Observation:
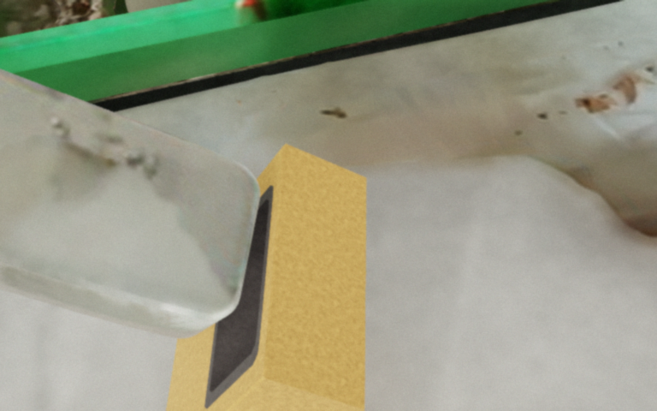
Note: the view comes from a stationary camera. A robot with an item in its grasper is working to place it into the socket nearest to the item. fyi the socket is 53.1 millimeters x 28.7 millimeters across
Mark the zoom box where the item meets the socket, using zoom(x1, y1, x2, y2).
zoom(0, 1, 410, 411)
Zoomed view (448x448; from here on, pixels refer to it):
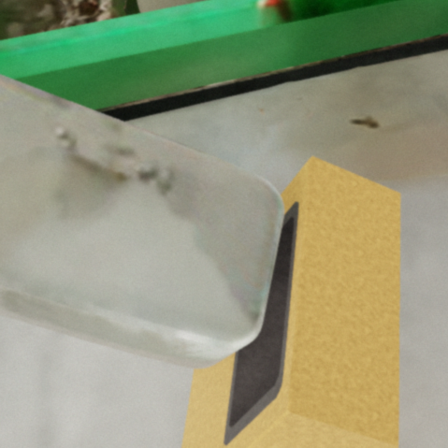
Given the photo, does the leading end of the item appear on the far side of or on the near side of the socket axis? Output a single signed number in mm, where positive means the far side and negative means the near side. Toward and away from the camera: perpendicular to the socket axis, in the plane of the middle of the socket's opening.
4.2
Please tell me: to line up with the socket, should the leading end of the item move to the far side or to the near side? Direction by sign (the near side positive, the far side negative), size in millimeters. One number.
4.2
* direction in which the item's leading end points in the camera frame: [0.86, 0.33, 0.38]
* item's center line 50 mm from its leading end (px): [74, 218]
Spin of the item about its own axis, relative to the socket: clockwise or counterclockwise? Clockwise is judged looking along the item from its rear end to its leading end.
clockwise
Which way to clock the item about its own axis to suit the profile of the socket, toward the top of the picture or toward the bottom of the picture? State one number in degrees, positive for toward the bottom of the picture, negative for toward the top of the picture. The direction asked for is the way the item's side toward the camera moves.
-14
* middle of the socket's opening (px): [262, 318]
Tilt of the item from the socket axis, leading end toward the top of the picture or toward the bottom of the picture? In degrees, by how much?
up, 1°
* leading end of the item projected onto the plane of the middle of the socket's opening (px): [269, 286]
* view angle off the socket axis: 72°
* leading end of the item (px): [256, 281]
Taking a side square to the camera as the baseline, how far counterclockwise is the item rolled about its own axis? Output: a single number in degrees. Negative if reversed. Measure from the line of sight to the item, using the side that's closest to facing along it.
24
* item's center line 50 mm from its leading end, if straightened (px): [75, 215]
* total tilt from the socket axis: 1°
